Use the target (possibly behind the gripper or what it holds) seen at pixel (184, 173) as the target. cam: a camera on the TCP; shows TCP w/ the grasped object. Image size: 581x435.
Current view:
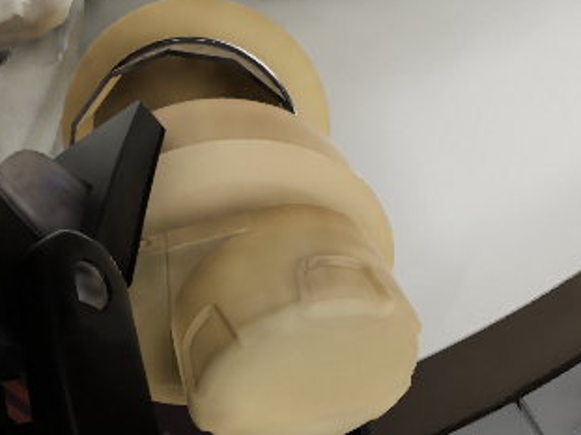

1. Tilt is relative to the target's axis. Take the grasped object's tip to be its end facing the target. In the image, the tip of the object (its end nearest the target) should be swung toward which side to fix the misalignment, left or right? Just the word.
right

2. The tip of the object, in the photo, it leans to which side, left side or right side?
left

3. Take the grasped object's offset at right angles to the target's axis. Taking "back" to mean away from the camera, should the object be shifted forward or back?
forward

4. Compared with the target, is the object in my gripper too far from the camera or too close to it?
It's too far from the camera.

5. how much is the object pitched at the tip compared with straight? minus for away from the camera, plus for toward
+9°

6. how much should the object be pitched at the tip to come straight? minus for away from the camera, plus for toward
-9°

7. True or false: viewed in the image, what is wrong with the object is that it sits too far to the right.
True

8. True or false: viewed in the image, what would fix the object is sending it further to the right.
False
